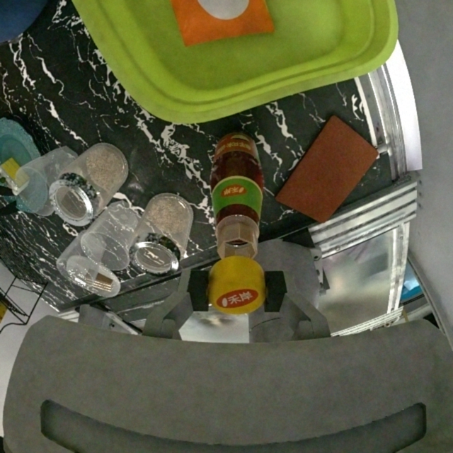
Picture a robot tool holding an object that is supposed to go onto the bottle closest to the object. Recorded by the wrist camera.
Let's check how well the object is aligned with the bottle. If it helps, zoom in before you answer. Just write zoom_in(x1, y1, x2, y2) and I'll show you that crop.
zoom_in(180, 200, 300, 320)
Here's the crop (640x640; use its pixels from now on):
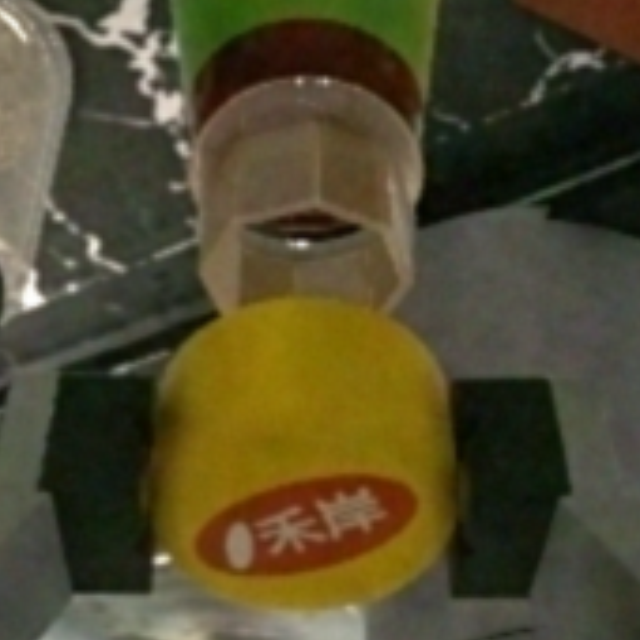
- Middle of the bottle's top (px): (305, 277)
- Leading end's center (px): (302, 409)
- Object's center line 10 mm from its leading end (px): (303, 476)
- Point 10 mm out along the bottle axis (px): (305, 341)
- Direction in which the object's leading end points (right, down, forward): [0.03, -0.50, 0.86]
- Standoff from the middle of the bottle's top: 20 mm
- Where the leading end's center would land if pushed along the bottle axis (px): (303, 277)
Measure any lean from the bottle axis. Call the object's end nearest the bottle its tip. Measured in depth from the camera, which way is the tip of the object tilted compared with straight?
Away from the camera
